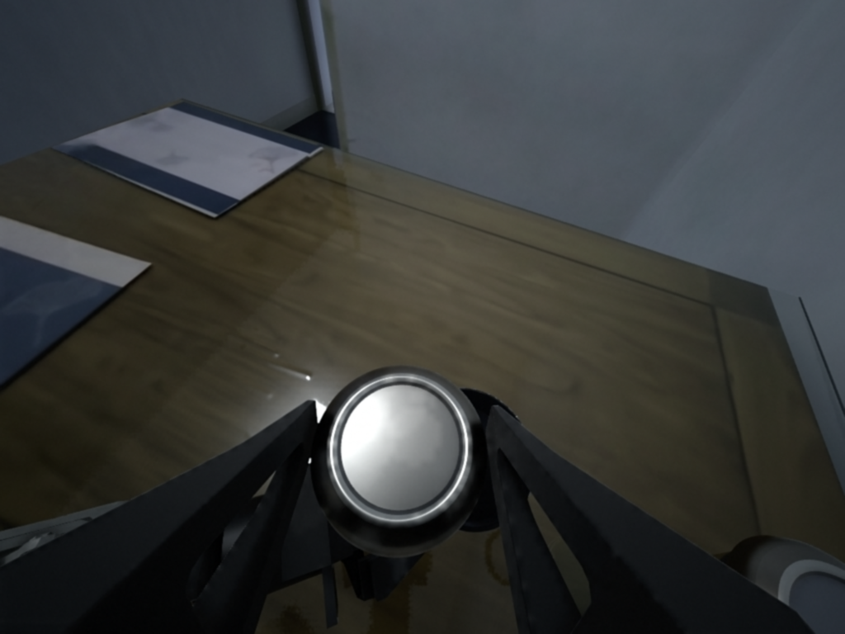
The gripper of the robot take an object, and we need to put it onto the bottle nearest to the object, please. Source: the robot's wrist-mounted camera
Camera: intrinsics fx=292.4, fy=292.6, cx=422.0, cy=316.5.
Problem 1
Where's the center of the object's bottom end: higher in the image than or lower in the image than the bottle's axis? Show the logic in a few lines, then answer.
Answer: Leading end at (400, 448), bottle at (469, 450)
Gap along the axis ≈ 20.1 mm
Pushed straight on, it lands at (400, 458)
Its miss has a component of 8.6 px down in the image
Scale that way ≈ 2.46 px/mm
Offset = 8.6 / 2.46 = 3.5 mm
So: lower
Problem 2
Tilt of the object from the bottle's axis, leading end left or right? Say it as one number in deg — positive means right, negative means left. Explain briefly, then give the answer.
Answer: Leading end at (400, 448)
10 mm back along its center line: (400, 441)
If it were straight, that would be at (401, 442)
The difference has a component of 0.2 px left
At about 2.85 px/mm, that's 0.2 / 2.85 = 0.1 mm
Its rear end leans asin(0.1 / 10) = 1° that way, so its leading end points right
So: +1
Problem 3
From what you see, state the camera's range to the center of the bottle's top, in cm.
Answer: 14.5 cm
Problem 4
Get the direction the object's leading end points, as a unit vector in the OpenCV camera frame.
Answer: [-0.06, 0.59, 0.81]
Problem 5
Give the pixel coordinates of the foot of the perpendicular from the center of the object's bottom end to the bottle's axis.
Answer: (479, 439)
